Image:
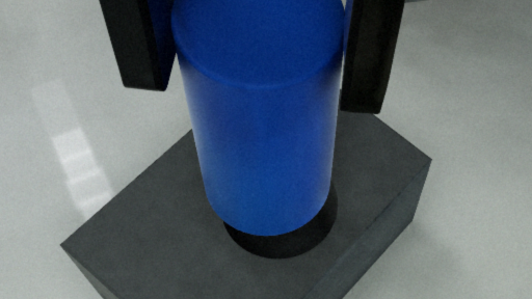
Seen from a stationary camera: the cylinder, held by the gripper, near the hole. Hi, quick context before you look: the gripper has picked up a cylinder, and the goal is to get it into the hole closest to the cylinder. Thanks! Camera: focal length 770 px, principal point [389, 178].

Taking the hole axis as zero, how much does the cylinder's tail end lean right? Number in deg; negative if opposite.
+2

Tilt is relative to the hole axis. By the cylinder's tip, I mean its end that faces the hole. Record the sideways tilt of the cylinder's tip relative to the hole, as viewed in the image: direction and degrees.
Left, 2°

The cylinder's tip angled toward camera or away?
toward

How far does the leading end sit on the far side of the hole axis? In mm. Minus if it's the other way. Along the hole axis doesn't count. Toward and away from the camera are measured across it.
-2
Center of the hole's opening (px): [279, 203]
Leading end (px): [268, 179]
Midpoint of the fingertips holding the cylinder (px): [259, 61]
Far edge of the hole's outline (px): [275, 152]
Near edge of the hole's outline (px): [284, 258]
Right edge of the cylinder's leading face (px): [330, 175]
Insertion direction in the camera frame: [-0.10, 0.43, 0.90]
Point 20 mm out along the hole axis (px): [277, 170]
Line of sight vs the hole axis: 24°
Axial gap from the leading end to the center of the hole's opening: 19 mm
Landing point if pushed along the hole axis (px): [271, 211]
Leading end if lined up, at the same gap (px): [277, 171]
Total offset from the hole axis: 3 mm
